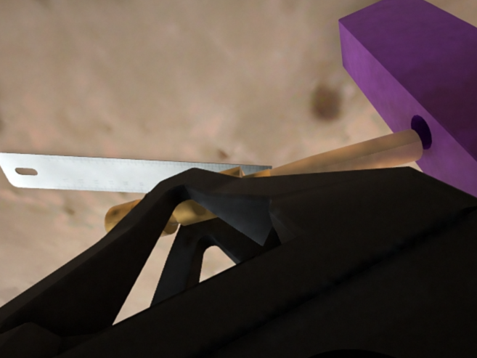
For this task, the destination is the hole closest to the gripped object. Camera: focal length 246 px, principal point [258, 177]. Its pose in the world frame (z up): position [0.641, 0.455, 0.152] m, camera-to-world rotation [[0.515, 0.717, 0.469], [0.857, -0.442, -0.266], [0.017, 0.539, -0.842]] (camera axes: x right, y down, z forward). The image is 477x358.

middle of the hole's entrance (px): [420, 132]
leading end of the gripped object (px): [412, 144]
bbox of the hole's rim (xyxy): [411, 114, 431, 149]
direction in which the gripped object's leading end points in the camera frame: [0.96, -0.26, -0.10]
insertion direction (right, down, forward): [0.93, -0.32, -0.19]
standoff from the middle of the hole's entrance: 3 mm
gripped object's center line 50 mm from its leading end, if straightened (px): [269, 191]
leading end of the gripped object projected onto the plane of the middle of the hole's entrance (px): [423, 141]
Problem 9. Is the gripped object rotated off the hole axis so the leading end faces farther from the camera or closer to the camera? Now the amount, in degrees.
farther, 5 degrees
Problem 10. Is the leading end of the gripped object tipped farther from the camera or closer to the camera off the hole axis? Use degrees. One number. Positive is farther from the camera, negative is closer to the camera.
5
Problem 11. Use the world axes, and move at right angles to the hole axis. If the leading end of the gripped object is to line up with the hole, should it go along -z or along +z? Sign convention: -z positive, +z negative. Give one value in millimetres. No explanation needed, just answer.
1
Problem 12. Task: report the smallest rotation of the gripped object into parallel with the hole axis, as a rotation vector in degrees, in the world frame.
[2, 0, 6]
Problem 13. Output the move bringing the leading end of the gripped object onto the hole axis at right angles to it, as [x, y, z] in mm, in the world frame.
[-2.5, 0.4, -1.4]
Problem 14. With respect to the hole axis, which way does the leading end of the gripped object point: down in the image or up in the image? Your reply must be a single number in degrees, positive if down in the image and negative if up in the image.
3
